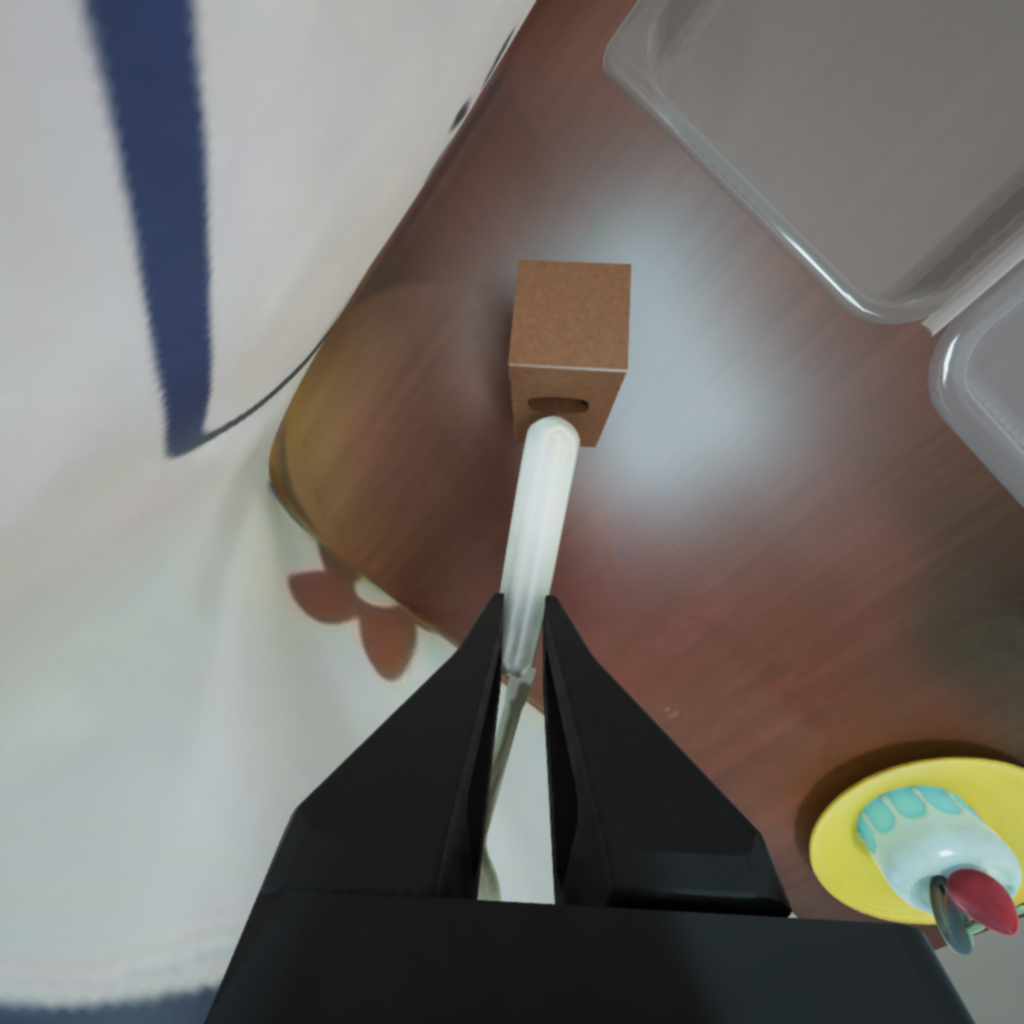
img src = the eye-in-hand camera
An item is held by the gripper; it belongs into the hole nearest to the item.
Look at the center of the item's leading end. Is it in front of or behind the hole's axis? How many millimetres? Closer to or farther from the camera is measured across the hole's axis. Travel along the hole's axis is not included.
2.8 mm in front
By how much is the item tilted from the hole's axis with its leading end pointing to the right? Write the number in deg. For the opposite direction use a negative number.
6
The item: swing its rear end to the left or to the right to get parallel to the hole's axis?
right
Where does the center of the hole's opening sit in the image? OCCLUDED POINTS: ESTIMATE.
(558, 405)
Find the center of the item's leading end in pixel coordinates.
(557, 418)
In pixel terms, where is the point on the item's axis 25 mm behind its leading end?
(542, 490)
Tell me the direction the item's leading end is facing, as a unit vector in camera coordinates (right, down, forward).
[0.20, -0.96, 0.21]
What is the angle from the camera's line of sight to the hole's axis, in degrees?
63
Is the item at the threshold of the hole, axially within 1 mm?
no
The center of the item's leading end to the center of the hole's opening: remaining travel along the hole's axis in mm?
6.0 mm
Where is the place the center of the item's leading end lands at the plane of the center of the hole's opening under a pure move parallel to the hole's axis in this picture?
(558, 401)
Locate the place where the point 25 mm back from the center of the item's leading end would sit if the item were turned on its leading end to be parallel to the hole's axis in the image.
(551, 492)
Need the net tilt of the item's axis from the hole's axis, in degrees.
6
